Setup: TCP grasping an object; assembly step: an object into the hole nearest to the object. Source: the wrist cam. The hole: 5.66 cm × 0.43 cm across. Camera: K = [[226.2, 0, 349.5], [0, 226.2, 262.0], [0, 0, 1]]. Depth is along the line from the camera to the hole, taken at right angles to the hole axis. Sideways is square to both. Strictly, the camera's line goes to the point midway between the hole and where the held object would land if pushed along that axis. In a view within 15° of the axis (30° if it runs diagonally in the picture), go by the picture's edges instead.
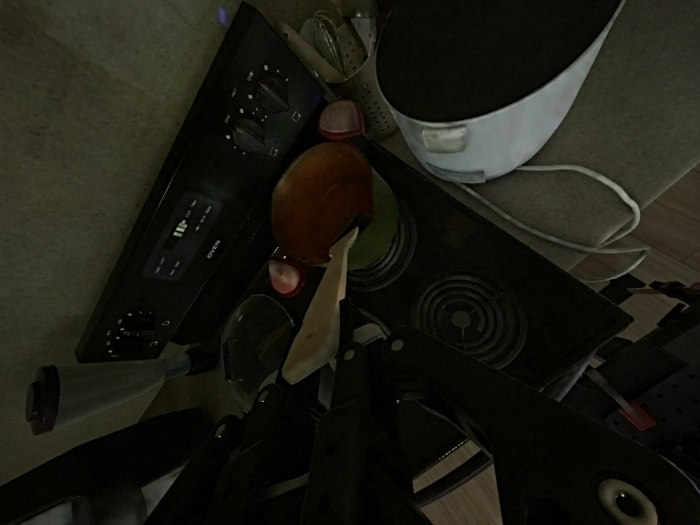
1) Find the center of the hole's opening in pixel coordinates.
(347, 230)
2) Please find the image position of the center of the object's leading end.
(344, 236)
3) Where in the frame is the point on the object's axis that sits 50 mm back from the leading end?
(343, 242)
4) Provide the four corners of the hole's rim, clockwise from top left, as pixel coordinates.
(356, 218), (357, 219), (339, 242), (337, 240)
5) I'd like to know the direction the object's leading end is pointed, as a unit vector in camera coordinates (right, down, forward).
[0.03, -0.28, 0.96]
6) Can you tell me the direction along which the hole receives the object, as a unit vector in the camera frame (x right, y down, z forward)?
[0.11, -0.43, 0.90]
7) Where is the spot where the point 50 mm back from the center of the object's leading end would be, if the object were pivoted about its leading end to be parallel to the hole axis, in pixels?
(340, 247)
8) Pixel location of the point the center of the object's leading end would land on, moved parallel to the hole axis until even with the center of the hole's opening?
(348, 228)
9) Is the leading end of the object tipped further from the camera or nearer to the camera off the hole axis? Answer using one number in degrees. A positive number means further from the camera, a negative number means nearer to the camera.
10
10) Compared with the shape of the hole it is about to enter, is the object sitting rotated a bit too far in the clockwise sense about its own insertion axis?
Yes
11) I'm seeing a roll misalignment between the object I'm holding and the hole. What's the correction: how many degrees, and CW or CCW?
13° CCW
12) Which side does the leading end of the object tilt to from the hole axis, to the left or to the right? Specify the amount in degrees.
Left, 1 degree
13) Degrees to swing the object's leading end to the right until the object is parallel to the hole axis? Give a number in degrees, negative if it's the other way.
1
